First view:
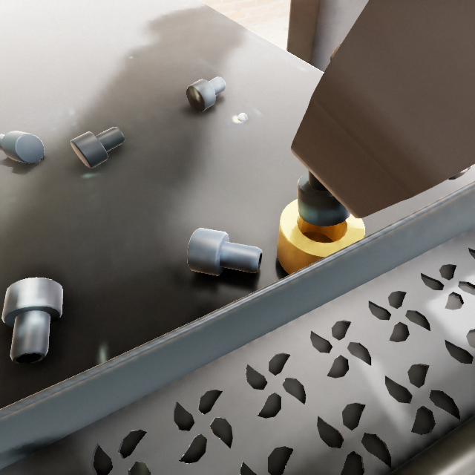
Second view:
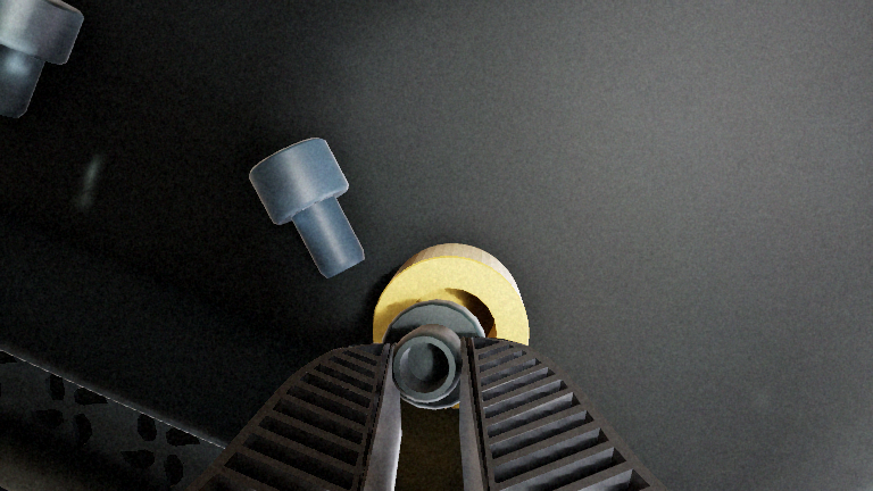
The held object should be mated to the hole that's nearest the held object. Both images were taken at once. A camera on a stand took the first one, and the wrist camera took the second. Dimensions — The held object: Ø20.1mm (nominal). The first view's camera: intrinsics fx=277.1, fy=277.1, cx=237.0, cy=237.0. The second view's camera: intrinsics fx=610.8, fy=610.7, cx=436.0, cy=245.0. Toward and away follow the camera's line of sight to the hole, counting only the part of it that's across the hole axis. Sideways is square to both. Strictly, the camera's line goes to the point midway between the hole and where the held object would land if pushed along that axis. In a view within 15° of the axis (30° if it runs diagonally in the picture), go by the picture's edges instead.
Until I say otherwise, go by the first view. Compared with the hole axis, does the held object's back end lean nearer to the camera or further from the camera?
Further

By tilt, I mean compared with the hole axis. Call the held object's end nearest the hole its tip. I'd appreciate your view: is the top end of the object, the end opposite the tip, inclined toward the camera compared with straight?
No

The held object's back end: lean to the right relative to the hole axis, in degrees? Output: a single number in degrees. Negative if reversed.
-11

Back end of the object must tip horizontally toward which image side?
Right

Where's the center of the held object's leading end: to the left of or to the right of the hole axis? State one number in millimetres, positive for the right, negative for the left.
-0.5

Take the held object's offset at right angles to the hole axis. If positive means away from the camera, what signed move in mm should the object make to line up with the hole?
+1.9 mm

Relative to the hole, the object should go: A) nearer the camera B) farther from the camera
B

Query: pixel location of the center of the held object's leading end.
(324, 210)

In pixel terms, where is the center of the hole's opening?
(321, 223)

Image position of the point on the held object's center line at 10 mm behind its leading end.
(324, 190)

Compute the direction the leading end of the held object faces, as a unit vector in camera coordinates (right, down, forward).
[0.19, 0.70, 0.69]

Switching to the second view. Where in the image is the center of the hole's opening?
(449, 334)

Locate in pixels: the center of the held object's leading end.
(438, 347)

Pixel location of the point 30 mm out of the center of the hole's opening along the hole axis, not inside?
(442, 381)

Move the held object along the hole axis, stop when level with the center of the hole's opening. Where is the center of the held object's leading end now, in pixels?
(440, 334)

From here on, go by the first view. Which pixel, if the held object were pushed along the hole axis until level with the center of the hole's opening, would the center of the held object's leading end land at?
(319, 226)

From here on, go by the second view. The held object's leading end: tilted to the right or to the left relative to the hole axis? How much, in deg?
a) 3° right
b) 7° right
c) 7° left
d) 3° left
a

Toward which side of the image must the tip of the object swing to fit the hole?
Left

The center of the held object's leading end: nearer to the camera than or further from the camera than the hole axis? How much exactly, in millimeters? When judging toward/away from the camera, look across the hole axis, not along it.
0.5 mm further
